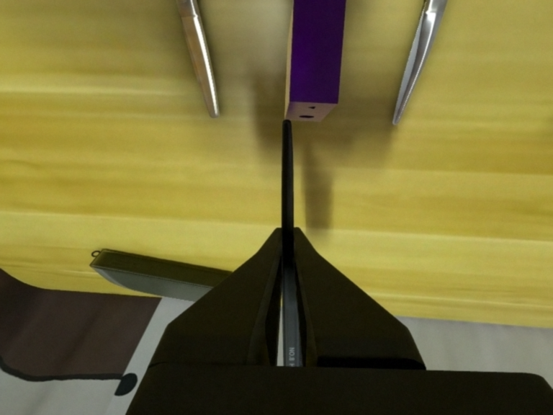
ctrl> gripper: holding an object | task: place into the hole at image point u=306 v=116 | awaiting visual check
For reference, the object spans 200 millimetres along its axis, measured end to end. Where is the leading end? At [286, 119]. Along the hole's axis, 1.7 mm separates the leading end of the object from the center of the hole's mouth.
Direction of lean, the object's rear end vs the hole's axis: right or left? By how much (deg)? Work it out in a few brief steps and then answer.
Leading end at [286, 119]
50 mm back along its center line: [287, 217]
If it were straight, that would be at [282, 217]
The difference has a component of 5.5 px right
At about 1.87 px/mm, that's 5.5 / 1.87 = 2.9 mm
Its rear end leans asin(2.9 / 50) = 3° that way, so its leading end points left
Answer: right, 3 degrees
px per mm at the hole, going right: 2.0
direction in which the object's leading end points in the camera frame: [-0.02, -0.99, -0.14]
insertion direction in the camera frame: [0.04, -0.99, -0.16]
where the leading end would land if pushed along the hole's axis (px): [286, 115]
